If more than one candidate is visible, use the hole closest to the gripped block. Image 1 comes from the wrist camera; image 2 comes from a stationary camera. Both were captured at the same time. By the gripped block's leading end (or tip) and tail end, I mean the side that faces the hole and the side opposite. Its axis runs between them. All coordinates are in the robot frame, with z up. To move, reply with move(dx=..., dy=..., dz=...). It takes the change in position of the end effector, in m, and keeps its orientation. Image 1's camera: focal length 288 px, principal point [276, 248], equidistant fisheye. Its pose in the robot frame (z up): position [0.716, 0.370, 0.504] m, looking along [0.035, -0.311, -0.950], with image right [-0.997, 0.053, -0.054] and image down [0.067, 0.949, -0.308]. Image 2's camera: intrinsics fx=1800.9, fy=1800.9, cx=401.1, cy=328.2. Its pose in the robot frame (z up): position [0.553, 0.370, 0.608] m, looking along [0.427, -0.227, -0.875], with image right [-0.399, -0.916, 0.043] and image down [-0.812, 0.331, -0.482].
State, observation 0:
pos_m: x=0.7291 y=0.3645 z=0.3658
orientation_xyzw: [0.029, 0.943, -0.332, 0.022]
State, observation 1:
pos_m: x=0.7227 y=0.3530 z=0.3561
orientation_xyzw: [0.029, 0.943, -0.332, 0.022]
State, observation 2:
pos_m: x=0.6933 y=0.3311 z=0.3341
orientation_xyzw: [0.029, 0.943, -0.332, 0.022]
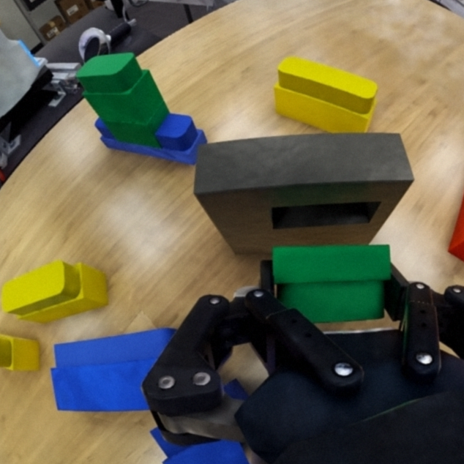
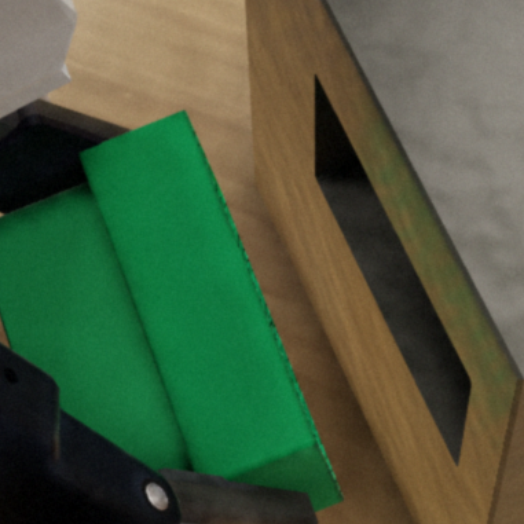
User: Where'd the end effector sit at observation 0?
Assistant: x=0.7291 y=0.3645 z=0.3658
